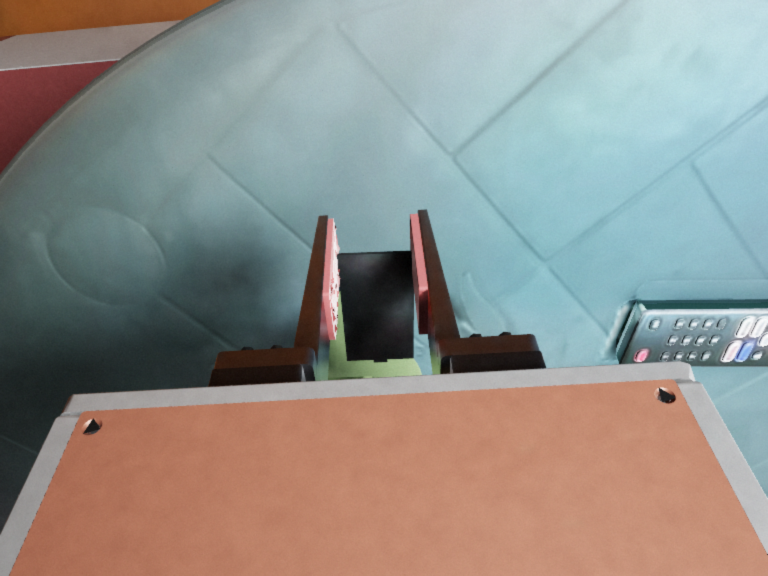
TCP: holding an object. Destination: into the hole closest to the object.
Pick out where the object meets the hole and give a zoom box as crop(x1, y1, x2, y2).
crop(220, 80, 580, 440)
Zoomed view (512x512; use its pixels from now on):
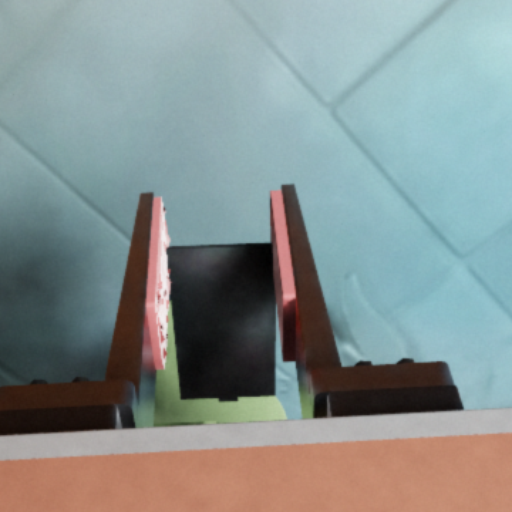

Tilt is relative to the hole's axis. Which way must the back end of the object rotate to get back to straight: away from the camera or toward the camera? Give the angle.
Away from the camera, 3.5°

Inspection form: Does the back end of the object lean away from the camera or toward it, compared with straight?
The back end leans 3.5° toward the camera.

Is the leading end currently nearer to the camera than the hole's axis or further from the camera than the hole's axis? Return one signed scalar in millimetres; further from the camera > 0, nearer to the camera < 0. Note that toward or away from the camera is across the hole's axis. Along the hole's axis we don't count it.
-20.9

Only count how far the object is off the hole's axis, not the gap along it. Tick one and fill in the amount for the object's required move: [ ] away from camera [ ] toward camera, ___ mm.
Away from camera, 20.9 mm
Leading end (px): [228, 399]
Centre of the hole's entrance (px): [182, 428]
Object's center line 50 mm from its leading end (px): [221, 266]
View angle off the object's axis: 45.2°
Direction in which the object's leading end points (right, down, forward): [0.03, 0.79, 0.61]
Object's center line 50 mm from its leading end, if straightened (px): [221, 260]
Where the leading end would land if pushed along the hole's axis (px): [231, 468]
